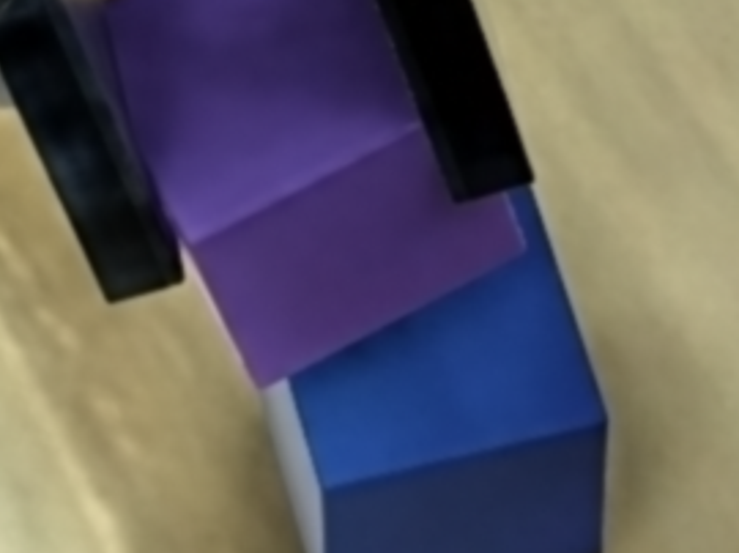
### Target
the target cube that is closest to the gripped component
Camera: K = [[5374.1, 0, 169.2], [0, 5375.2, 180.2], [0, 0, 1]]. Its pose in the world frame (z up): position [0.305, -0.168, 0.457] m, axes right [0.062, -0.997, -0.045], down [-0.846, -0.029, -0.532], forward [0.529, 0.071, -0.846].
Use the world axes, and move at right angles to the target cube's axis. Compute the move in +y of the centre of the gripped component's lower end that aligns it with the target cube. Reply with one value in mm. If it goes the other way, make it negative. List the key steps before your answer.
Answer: Move right ≈ 8.0 mm, along [0.06, -1.00, 0.00]
Move away from the camera ≈ -3.7 mm, along [1.00, 0.06, 0.00]
y: 8.0 × -1.0 + -3.7 × 0.06 = -8.2 mm
Answer: -8.2
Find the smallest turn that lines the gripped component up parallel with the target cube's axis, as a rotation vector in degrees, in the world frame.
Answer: [11, 2, 0]
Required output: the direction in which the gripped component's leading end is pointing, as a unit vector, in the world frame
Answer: [0.04, -0.19, -0.98]
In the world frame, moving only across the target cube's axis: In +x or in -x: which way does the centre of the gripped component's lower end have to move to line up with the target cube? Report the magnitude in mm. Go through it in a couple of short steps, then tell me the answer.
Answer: Move right ≈ 8.0 mm, along [0.06, -1.00, 0.00]
Move away from the camera ≈ -3.7 mm, along [1.00, 0.06, 0.00]
x: 8.0 × 0.06 + -3.7 × 1.0 = -3.2 mm
Answer: -x, 3.2 mm
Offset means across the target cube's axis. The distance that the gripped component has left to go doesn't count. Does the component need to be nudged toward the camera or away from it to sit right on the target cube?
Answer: Toward it
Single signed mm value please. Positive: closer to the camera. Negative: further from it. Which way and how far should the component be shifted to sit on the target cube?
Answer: 3.7
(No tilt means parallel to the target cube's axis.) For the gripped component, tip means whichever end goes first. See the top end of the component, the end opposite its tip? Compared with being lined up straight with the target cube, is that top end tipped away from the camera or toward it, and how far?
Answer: Toward the camera, 2 degrees.
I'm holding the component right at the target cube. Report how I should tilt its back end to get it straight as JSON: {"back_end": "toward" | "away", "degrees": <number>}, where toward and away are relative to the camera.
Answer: {"back_end": "away", "degrees": 2}
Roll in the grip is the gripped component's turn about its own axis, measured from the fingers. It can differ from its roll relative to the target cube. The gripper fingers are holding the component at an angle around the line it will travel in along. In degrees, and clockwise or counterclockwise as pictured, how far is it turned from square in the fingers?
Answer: 13 degrees, counterclockwise
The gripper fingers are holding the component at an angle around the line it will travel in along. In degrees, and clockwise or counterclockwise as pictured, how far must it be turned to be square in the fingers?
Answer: 13 degrees, clockwise
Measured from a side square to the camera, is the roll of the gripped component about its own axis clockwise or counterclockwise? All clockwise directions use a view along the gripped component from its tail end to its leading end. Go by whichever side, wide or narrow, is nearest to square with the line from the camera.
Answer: counterclockwise
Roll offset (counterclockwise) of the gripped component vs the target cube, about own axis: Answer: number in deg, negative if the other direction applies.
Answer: 10
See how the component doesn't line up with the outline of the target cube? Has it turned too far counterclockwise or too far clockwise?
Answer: counterclockwise
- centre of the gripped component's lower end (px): (331, 211)
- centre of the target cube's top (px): (427, 331)
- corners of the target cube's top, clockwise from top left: (246, 241), (531, 176), (613, 423), (319, 492)
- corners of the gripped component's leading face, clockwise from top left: (138, 170), (401, 32), (530, 253), (258, 395)
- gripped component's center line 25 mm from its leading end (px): (264, 59)
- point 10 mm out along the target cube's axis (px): (427, 271)
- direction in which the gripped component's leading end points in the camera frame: [0.24, 0.50, 0.84]
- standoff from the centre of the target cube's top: 14.0 mm
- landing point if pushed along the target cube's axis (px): (334, 296)
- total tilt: 11°
